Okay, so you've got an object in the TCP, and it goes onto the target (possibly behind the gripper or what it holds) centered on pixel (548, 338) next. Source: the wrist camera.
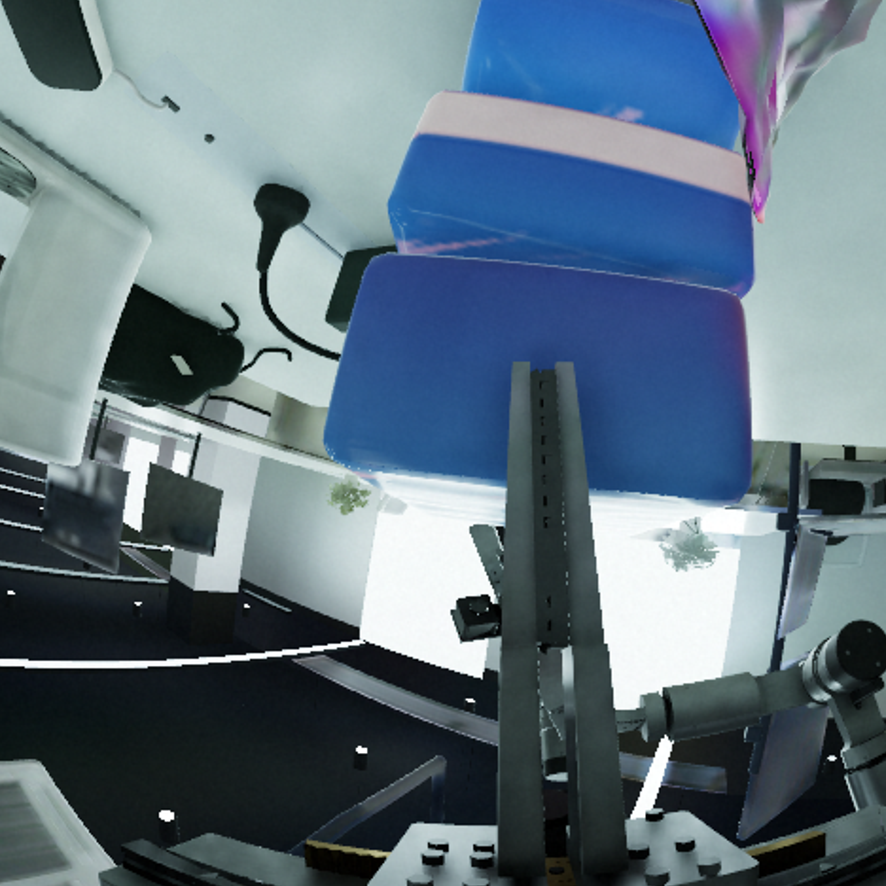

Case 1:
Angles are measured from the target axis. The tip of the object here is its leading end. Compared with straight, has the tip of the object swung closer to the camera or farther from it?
farther
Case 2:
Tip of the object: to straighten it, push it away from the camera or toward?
Toward
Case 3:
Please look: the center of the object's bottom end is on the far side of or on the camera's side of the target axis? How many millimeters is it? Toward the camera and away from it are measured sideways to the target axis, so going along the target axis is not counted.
camera's side, 0.6 mm
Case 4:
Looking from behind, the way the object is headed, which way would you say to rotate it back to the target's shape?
Clockwise.
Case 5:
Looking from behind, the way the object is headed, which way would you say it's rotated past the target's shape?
Counterclockwise.
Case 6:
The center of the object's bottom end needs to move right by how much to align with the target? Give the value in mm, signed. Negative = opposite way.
-0.6
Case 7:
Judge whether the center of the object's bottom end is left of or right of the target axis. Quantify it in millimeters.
right, 0.6 mm
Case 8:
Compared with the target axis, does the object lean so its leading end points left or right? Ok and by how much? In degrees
left, 2.9 degrees
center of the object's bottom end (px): (545, 364)
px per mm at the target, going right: 2.6
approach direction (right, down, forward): [0.15, -0.96, 0.25]
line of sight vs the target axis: 68.1 degrees
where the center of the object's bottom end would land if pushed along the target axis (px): (550, 338)
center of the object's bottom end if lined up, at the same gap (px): (544, 364)
